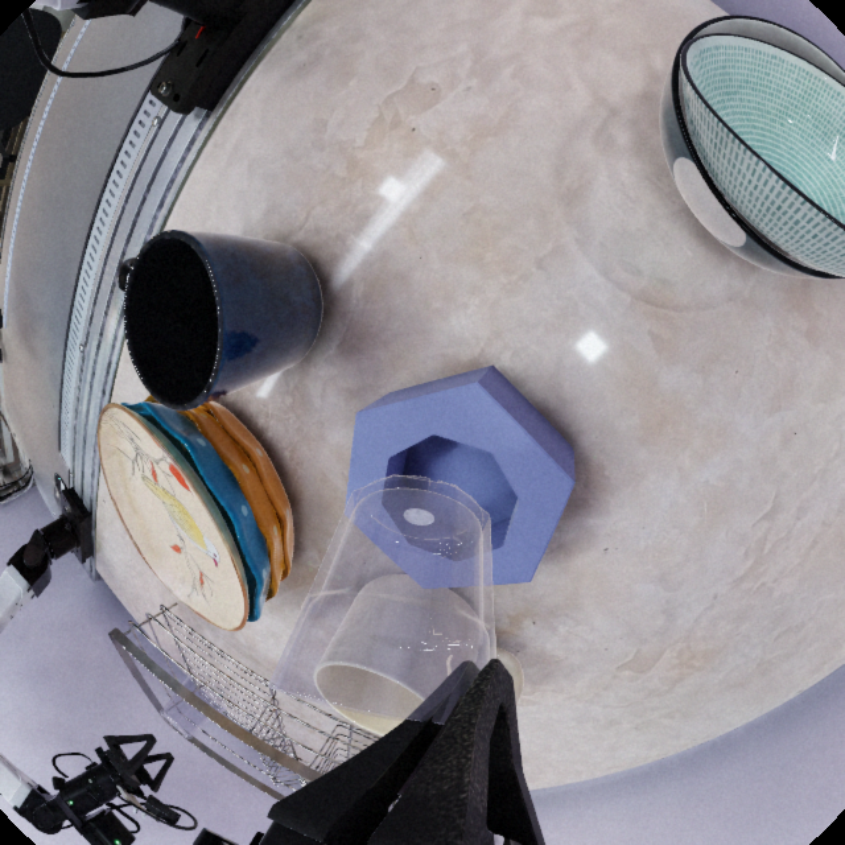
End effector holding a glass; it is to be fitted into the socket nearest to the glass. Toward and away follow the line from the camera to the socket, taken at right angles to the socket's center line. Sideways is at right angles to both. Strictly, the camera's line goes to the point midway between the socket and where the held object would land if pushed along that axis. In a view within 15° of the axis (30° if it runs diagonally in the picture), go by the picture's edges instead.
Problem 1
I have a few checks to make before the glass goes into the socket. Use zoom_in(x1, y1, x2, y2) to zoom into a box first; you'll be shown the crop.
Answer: zoom_in(160, 395, 610, 845)
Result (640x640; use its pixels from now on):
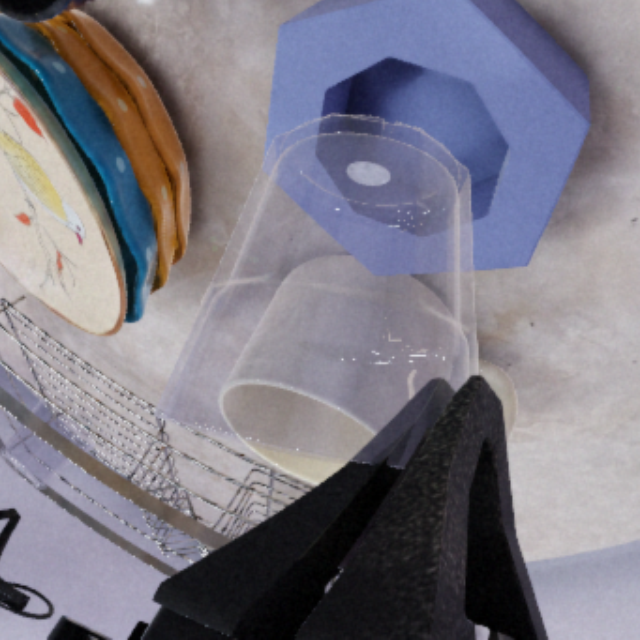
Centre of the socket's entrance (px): (407, 154)
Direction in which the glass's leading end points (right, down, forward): [0.15, -0.71, 0.69]
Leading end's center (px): (369, 167)
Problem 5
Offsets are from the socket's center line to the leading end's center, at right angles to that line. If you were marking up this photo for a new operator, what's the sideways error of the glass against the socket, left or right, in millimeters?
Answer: Left, 9 mm
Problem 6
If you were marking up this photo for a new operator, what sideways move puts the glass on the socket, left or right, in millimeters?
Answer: Right, 9 mm
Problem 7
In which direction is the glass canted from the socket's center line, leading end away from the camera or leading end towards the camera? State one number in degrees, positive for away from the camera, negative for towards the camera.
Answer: -20
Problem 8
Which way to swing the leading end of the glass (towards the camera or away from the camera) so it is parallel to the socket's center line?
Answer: Away
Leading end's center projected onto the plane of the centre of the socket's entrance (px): (382, 147)
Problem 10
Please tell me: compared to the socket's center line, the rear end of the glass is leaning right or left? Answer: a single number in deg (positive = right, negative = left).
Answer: +19
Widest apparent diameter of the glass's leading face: 181 px
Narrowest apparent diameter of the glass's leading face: 94 px
